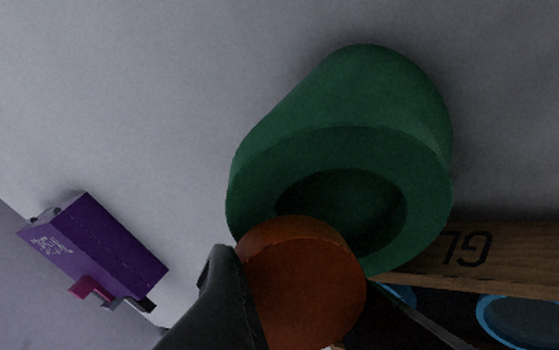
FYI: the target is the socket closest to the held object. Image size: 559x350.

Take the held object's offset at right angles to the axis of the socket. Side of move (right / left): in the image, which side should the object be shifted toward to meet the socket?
Right

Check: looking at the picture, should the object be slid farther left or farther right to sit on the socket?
Farther right

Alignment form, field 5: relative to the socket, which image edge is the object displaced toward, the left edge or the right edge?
Left edge

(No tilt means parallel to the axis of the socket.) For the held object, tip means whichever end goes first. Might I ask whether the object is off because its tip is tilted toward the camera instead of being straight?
No

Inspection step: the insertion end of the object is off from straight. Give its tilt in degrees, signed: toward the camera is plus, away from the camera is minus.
-25°

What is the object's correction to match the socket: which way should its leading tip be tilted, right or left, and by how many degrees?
Right, 11 degrees

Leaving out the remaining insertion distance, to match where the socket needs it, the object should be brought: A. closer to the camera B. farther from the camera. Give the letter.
A
